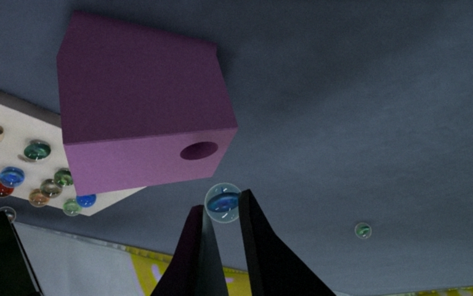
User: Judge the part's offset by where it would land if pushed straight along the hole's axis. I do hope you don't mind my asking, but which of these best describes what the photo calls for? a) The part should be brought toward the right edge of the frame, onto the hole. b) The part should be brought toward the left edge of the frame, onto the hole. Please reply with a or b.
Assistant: b
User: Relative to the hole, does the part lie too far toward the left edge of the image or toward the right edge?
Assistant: It lies too far toward the right edge.
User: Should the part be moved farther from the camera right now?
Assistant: No
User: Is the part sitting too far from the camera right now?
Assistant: Yes
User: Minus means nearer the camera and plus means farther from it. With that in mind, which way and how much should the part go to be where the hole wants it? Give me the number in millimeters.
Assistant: -3 mm
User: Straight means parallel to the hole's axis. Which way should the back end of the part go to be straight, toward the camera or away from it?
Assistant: Away from the camera, by 16°.
